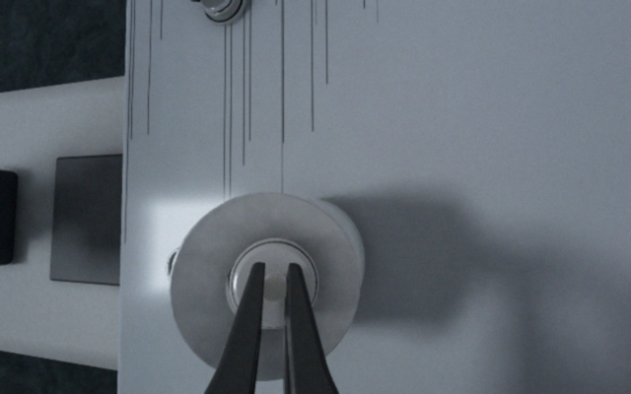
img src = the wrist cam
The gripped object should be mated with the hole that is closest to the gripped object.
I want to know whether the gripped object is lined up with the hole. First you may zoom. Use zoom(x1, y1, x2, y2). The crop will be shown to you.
zoom(110, 180, 320, 390)
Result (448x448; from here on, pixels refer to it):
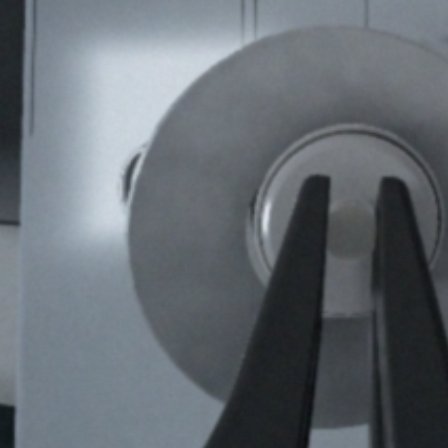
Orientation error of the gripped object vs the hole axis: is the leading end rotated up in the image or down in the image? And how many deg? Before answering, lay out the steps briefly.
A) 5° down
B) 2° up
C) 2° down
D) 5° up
Leading end at [349, 216]
20 mm back along its center line: [351, 237]
If it were straight, that would be at [358, 250]
The difference has a component of 13.4 px up in the image
At about 7.2 px/mm, that's 13.4 / 7.2 = 1.9 mm
Its rear end leans asin(1.9 / 20) = 5° that way, so its leading end points down in the image
Answer: A
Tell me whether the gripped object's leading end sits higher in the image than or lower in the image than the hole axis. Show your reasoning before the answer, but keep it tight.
Leading end at [349, 216], hole at [336, 229]
Gap along the axis ≈ 7.7 mm
Pushed straight in, it lands at [347, 205]
Its miss has a component of 23.3 px up in the image
Scale that way ≈ 5.84 px/mm
Offset = 23.3 / 5.84 = 4.0 mm
Answer: Higher
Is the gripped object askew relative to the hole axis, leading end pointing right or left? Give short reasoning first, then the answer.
Leading end at [349, 216]
20 mm back along its center line: [351, 237]
If it were straight, that would be at [358, 250]
The difference has a component of 7.5 px left
At about 7.27 px/mm, that's 7.5 / 7.27 = 1.0 mm
Its rear end leans asin(1.0 / 20) = 3° that way, so its leading end points right
Answer: Right
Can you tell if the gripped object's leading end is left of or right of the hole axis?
Right
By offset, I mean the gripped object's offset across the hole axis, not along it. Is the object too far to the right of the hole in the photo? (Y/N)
Y
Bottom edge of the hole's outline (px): [337, 317]
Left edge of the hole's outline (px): [245, 233]
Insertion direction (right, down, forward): [-0.16, -0.03, 0.99]
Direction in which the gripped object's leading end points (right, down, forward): [-0.11, 0.07, 0.99]
